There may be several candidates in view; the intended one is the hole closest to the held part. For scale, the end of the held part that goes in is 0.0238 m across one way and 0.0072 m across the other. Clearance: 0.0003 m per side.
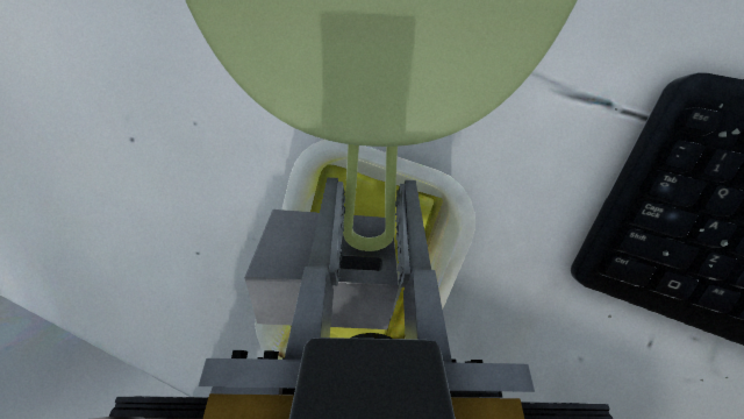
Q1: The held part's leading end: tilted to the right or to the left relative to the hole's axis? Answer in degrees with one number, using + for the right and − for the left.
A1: 4
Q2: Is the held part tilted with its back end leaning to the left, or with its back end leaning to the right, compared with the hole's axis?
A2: Left
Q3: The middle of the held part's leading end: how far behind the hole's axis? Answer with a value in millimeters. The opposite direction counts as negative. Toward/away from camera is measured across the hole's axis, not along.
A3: 8.6
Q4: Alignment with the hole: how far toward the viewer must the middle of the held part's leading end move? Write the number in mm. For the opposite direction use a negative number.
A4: 8.6
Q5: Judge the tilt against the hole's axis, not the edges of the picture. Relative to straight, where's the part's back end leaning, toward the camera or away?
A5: It's leaning away from the camera.
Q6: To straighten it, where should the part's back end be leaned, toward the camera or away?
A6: It should be leaned toward the camera.
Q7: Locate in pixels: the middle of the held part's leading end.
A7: (368,247)
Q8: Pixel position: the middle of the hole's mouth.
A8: (356,262)
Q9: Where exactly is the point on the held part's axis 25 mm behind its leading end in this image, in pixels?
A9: (370,204)
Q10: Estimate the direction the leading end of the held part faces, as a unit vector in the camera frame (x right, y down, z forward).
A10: [-0.04, 0.83, 0.56]
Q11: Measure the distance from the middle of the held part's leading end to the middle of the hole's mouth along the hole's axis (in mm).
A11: 1.8 mm
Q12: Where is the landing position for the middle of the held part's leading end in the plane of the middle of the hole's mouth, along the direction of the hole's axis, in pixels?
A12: (367,250)
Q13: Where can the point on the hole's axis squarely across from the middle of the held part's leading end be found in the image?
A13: (356,260)
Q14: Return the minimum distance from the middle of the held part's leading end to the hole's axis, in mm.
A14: 9.8 mm
